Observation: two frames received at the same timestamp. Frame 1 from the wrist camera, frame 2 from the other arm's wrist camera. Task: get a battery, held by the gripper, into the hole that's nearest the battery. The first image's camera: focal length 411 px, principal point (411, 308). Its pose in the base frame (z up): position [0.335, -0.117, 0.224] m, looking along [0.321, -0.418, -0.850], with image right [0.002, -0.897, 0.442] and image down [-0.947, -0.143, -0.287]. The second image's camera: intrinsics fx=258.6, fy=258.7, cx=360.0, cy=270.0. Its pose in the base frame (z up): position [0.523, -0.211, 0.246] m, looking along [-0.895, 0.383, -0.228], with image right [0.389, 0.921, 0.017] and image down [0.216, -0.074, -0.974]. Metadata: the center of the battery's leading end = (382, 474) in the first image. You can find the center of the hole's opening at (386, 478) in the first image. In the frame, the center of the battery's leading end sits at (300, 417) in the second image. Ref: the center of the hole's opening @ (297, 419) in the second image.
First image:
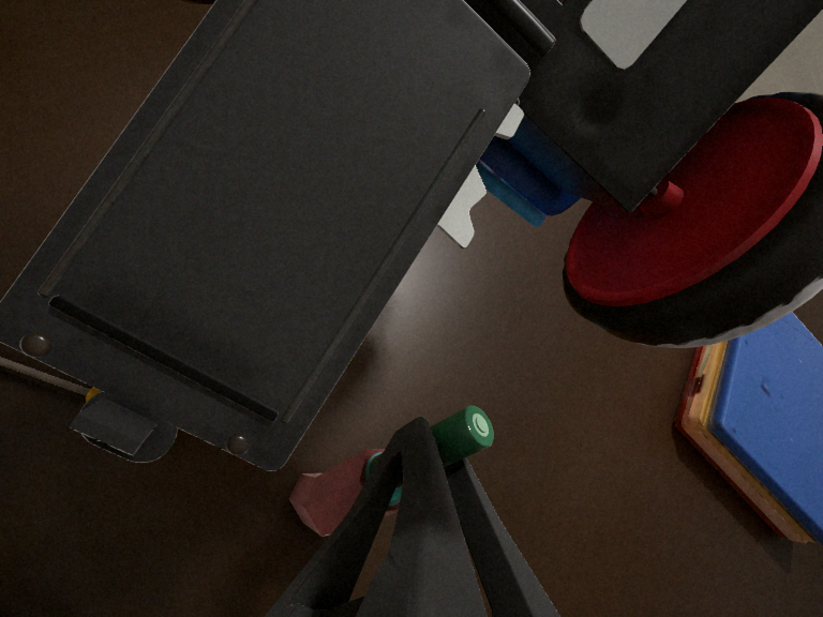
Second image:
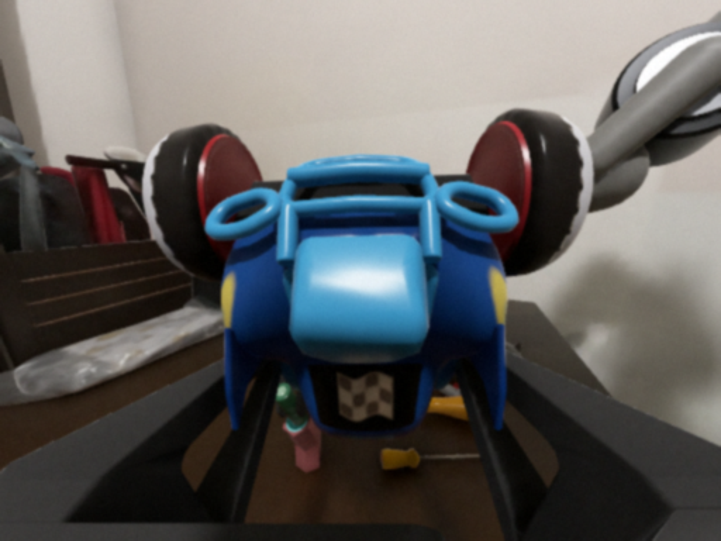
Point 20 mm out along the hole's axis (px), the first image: (421, 461)
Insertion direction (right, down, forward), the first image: [-0.67, 0.52, 0.53]
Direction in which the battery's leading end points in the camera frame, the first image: [-0.68, 0.53, 0.51]
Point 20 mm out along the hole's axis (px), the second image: (290, 409)
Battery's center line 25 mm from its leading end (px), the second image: (291, 405)
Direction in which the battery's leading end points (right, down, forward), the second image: [0.14, 0.77, 0.62]
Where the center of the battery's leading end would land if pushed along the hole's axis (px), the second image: (300, 418)
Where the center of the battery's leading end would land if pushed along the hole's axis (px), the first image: (379, 475)

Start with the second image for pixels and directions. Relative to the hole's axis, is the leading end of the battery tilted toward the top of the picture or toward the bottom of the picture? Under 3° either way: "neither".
neither

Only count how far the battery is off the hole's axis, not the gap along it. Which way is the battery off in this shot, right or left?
It's off to the right.

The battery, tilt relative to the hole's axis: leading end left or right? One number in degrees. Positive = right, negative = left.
0

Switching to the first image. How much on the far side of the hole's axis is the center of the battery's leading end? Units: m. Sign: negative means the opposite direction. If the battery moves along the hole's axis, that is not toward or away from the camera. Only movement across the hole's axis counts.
-0.003
